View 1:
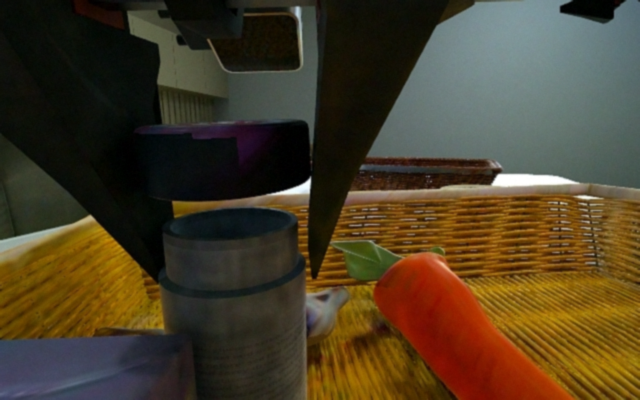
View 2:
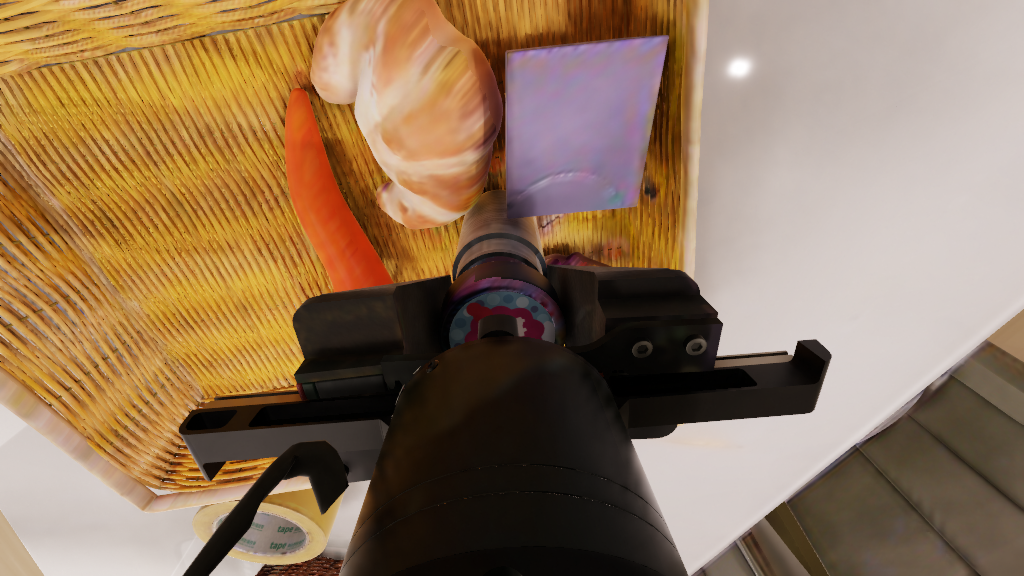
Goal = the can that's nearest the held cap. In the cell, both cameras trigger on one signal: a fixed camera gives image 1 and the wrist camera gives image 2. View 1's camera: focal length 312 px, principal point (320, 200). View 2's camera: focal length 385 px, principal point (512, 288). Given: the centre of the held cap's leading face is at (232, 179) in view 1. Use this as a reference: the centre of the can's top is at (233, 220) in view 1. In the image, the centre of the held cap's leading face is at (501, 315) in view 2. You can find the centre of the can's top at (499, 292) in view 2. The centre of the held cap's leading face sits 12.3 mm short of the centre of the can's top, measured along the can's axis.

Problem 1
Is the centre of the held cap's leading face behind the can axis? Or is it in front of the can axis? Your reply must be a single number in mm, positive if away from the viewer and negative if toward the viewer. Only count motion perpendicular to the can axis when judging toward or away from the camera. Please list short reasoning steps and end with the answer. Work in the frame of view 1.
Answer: View 1: leading end at (232, 179), can at (233, 220)
View 2: leading end at (501, 315), can at (499, 292)
Let g be the gap along the axis, d the offset away from view 1's camera, and s the offset to the right in view 1
s ≈ 0.3 mm
In view 1 it looks 12.7 mm out along the axis: 0.97 g + 0.24 d = 12.7
In view 2 it looks 9.3 mm out along the axis: 0.54 g + 0.79 d + 0.28 s = 9.3
Solving: g = 12.3 mm, d = 3.3 mm
Answer: 3.3
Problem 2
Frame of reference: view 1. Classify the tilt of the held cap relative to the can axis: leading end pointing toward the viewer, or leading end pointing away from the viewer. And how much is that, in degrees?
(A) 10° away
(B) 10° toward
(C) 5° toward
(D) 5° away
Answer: D
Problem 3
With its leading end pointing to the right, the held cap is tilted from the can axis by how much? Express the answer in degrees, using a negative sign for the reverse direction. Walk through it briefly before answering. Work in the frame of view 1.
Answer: Leading end at (232, 179)
10 mm back along its center line: (228, 147)
If it were straight, that would be at (230, 147)
The difference has a component of 1.8 px to the left
At about 3.4 px/mm, that's 1.8 / 3.4 = 0.5 mm
Its rear end leans asin(0.5 / 10) = 3° that way, so its leading end points to the right
Answer: 3
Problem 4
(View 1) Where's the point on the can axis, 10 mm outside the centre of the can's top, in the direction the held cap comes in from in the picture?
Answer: (231, 188)
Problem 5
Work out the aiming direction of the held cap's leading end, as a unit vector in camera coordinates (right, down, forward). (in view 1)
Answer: [0.03, 0.96, 0.28]
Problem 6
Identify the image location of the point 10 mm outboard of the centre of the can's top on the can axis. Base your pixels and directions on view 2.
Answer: (499, 305)
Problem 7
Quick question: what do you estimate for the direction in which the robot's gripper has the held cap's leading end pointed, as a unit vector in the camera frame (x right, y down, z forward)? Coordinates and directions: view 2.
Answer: [-0.05, -0.45, 0.89]
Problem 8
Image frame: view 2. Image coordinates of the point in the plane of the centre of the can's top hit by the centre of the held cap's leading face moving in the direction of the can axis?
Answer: (501, 298)
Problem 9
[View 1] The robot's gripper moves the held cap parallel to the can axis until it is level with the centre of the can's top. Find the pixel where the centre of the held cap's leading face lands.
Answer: (234, 217)
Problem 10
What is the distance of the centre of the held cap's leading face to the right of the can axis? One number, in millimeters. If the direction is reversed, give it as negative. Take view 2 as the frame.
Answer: 0.7
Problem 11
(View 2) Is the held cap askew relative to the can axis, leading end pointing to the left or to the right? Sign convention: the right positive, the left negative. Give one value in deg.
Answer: -1
